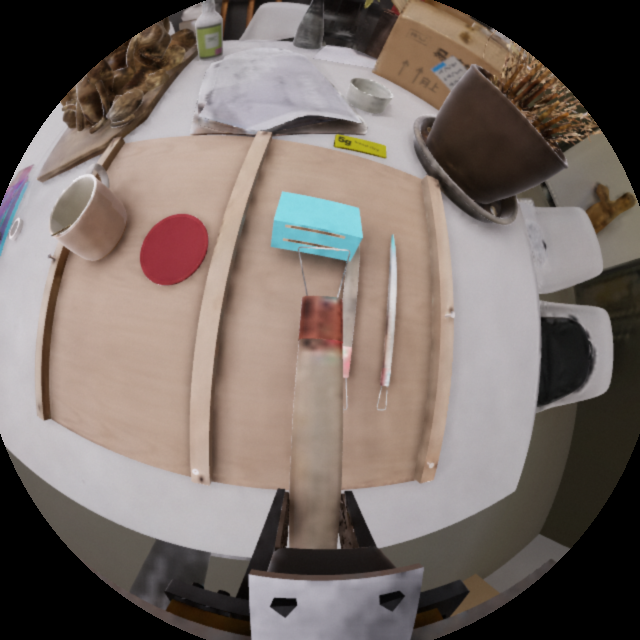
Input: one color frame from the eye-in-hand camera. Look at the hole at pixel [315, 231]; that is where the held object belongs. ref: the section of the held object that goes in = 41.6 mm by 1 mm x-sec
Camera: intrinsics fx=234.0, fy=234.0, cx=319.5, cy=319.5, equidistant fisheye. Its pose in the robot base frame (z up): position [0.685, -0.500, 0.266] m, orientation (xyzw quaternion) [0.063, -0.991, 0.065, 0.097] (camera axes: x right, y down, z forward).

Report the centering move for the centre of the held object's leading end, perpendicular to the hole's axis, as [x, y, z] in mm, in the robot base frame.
[7.4, 1.4, -3.9]
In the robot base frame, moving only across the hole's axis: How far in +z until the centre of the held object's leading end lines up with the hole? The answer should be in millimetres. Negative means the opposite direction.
-4
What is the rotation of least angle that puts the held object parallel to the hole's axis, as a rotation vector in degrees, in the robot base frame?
[0, 0, 0]
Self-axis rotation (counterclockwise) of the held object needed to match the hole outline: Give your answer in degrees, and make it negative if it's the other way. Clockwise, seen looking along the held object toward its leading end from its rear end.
-10.1
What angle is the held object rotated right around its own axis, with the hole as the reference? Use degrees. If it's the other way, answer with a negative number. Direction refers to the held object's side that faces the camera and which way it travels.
-10.1
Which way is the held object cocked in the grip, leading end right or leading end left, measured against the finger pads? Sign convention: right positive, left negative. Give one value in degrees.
-0.1
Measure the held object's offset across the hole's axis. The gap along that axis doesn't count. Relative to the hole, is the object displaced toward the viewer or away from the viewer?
Toward the viewer
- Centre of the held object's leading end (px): [324, 247]
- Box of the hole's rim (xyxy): [290, 226, 339, 236]
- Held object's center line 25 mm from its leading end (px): [323, 272]
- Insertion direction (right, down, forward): [0.04, -0.89, 0.46]
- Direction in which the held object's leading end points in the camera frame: [0.04, -0.89, 0.46]
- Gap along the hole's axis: 23 mm
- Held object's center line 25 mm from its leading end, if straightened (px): [323, 272]
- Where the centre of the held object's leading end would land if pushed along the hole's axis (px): [325, 229]
